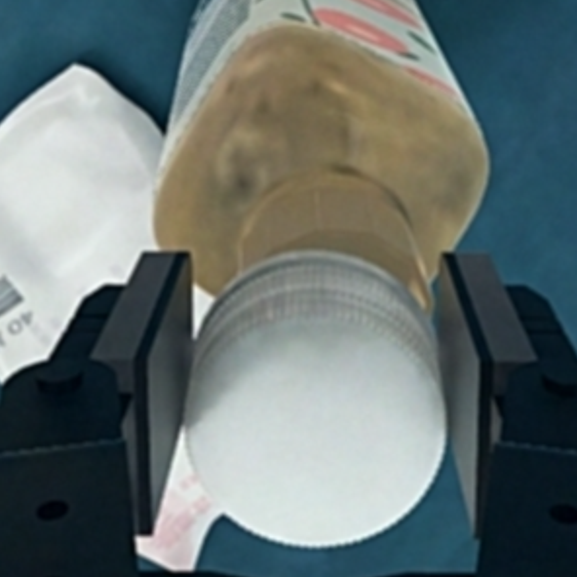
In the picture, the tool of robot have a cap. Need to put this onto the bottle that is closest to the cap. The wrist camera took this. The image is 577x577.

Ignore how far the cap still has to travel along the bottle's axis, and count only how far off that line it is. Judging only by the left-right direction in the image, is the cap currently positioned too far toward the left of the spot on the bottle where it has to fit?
Yes
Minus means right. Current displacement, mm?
3.8 mm
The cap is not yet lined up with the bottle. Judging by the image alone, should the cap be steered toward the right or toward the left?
Toward the right
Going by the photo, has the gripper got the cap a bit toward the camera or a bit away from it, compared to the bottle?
A bit away from the camera, 2.0 mm.
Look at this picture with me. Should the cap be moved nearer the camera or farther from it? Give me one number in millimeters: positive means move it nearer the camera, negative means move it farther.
+2.0 mm
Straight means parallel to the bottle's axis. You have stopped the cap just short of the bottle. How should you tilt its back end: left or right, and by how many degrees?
Right, 3°
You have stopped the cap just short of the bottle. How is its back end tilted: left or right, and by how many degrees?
Left, 3°
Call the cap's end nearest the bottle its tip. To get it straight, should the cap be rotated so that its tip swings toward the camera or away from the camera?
Toward the camera
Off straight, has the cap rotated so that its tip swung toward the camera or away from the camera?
Away from the camera
